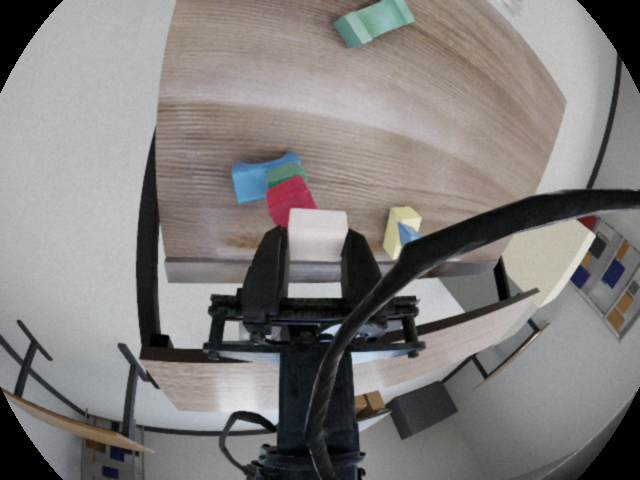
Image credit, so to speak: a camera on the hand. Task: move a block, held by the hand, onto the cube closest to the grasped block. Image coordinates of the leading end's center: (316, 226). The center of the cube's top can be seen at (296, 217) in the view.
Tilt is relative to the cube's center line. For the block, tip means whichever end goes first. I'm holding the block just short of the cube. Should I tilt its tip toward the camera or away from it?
Away from the camera.
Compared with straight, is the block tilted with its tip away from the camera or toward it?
It's tilted with its tip toward the camera.
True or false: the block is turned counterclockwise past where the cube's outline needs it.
False
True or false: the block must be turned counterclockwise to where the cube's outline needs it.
True
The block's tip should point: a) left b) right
a
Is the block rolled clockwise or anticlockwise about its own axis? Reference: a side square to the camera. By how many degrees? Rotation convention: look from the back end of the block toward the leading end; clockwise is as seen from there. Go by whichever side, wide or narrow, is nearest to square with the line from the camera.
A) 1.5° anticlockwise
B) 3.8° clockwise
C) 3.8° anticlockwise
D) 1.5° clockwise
B
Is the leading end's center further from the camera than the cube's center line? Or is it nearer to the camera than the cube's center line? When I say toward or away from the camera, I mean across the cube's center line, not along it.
Nearer
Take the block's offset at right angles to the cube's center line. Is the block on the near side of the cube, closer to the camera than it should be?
Yes
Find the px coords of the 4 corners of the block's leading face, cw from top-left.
(289, 207), (346, 210), (338, 242), (290, 239)
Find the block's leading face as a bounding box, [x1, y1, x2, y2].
[289, 207, 346, 242]
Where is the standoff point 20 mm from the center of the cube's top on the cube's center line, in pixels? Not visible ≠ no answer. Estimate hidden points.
(302, 234)
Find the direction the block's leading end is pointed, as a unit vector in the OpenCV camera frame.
[0.00, -0.80, 0.60]
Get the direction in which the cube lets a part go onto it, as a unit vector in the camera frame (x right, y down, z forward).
[-0.26, -0.56, 0.78]
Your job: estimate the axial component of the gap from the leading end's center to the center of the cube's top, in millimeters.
20.4 mm
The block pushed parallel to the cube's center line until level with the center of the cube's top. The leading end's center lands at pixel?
(308, 209)
